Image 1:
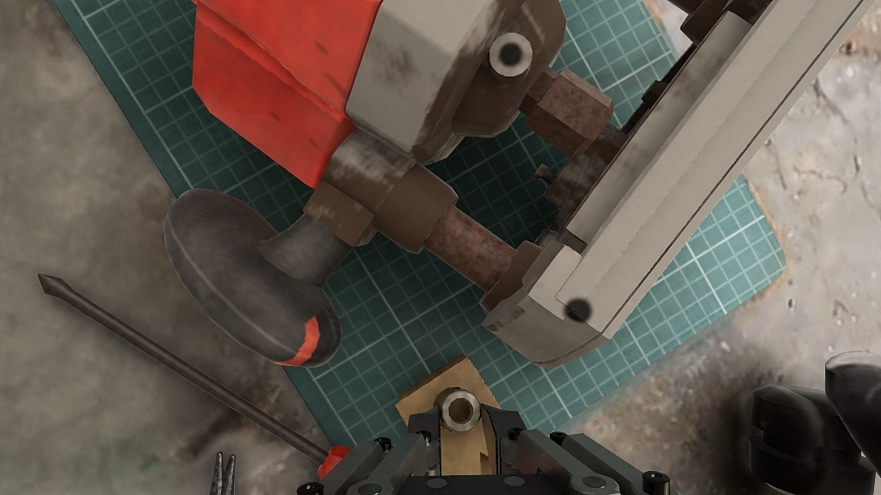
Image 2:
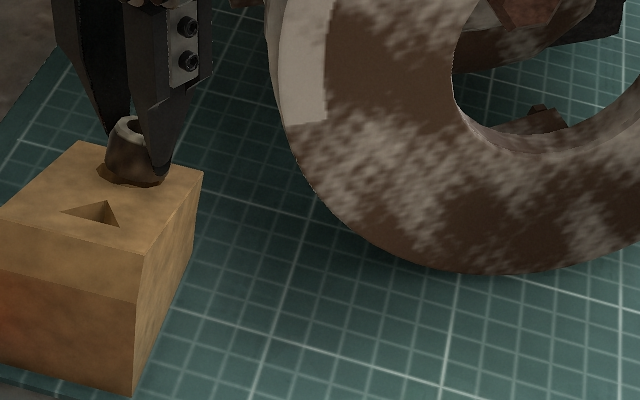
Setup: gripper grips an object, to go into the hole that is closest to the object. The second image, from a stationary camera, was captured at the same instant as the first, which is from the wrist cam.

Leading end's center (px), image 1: (459, 410)
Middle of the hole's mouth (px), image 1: (453, 408)
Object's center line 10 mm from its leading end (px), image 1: (460, 410)
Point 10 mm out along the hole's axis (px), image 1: (452, 408)
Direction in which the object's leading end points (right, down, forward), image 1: [-0.01, 0.31, 0.95]
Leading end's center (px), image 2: (136, 167)
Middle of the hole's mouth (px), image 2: (130, 174)
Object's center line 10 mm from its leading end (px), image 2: (143, 136)
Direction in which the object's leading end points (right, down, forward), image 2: [-0.27, 0.87, 0.42]
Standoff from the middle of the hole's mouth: 0.0036 m
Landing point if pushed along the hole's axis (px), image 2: (134, 178)
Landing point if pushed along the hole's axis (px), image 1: (459, 410)

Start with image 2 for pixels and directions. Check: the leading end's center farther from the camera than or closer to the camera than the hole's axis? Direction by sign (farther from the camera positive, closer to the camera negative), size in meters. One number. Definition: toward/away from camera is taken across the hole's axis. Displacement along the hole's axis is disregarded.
-0.0028

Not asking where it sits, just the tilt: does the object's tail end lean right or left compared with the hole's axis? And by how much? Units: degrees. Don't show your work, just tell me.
2.9 degrees right

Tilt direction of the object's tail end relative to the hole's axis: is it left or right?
Right

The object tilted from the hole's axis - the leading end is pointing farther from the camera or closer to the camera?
Farther

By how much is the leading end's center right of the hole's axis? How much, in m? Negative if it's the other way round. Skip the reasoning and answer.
0.0014

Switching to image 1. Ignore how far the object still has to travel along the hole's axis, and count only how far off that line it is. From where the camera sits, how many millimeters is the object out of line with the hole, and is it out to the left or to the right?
3.0 mm, to the right

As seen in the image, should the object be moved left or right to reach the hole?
Left
